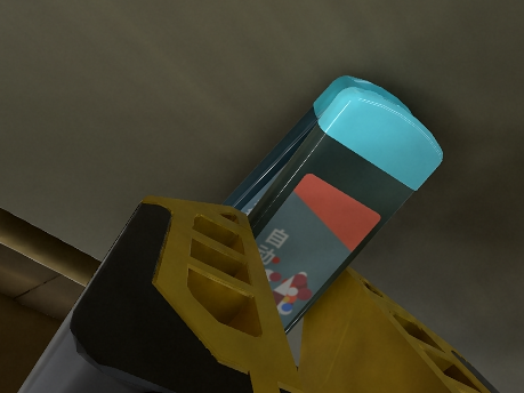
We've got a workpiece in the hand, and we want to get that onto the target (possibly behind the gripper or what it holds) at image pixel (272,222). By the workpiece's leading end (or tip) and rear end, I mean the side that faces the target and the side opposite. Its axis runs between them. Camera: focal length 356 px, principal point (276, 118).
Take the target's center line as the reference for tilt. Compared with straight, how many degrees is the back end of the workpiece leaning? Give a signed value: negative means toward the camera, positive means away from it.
-18°
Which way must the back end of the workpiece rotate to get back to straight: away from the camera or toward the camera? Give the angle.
Away from the camera, 18°
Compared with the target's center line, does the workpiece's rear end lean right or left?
right
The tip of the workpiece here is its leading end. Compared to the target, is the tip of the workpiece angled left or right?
Left.
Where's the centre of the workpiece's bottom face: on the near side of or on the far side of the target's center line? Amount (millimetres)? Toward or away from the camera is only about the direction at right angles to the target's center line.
3.9 mm to the near side
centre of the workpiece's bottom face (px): (272, 260)
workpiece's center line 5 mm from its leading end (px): (273, 272)
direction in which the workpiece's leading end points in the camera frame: [-0.07, -0.33, 0.94]
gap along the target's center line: 16.2 mm
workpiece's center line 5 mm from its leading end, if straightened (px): (273, 276)
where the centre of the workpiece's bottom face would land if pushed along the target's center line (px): (271, 214)
